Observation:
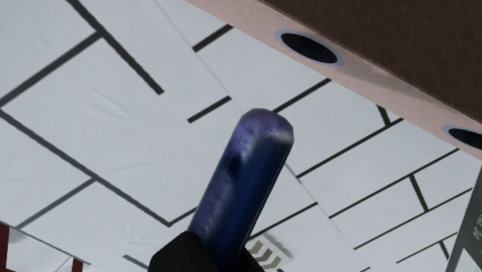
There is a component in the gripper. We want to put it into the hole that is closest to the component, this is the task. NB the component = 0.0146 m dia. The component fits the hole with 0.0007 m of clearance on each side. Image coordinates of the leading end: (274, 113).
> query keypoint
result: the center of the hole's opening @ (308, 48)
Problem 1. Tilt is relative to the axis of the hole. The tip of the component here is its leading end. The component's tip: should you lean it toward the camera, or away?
away
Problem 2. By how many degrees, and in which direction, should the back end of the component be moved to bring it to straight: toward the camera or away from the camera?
4°, toward the camera
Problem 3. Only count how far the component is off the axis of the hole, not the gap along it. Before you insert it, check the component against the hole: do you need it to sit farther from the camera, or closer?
Farther
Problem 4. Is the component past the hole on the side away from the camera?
No
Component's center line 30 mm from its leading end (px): (221, 224)
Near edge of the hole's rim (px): (313, 39)
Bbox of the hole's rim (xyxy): [280, 33, 337, 63]
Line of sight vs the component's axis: 86°
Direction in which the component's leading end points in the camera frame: [0.43, -0.90, 0.02]
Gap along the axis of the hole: 20.0 mm
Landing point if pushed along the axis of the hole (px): (309, 41)
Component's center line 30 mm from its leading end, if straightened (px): (220, 225)
